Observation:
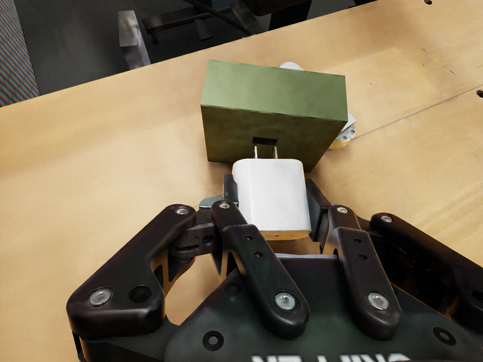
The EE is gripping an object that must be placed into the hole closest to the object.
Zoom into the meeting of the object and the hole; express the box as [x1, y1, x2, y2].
[190, 100, 320, 230]
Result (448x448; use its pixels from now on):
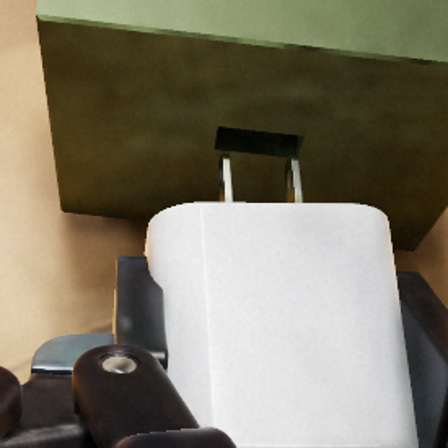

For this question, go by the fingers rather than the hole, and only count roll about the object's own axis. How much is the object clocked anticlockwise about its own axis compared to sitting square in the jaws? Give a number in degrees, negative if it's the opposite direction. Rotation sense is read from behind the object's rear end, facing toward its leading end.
+1

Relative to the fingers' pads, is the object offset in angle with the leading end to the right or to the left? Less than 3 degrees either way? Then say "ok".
ok

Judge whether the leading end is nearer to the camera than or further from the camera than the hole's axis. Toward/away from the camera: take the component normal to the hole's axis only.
nearer

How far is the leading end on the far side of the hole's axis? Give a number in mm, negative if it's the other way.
-3.2

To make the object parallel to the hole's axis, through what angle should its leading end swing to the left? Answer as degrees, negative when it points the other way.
-7

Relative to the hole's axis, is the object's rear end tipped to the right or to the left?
right

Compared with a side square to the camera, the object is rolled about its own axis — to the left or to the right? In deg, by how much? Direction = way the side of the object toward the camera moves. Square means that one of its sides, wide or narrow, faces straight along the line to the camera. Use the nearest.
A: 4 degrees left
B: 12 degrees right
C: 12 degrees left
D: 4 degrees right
B
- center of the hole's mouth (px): (258, 142)
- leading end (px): (257, 158)
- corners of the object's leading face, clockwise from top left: (221, 150), (298, 151), (291, 167), (217, 166)
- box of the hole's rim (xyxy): [213, 126, 304, 158]
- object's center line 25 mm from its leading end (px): (266, 282)
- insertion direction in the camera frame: [0.10, -0.92, 0.38]
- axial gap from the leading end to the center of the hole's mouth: 5.4 mm
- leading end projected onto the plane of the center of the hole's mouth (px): (259, 134)
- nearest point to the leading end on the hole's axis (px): (256, 167)
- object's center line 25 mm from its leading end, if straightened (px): (248, 282)
